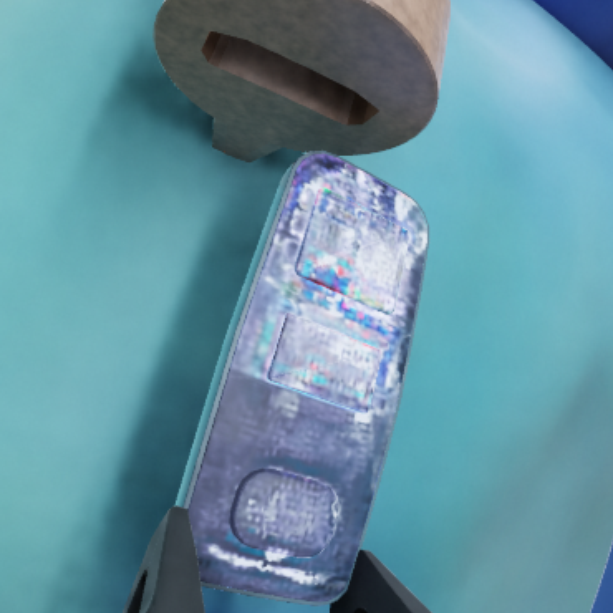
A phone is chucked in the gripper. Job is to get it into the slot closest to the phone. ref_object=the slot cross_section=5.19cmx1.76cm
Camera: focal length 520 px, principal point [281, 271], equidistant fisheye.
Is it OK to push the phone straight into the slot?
No. Tilt the phone's tail end 7 degrees away from the camera, pivoting on its leading end. Move the phone 28.4 mm left and 16.4 mm towards the camera. Then slide it straight in.
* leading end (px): [365, 179]
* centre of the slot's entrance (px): [290, 80]
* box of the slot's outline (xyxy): [201, 31, 376, 124]
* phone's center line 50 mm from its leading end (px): [325, 339]
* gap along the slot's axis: 15.3 mm
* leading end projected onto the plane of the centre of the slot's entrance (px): [375, 136]
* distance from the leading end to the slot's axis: 32.8 mm
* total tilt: 7 degrees
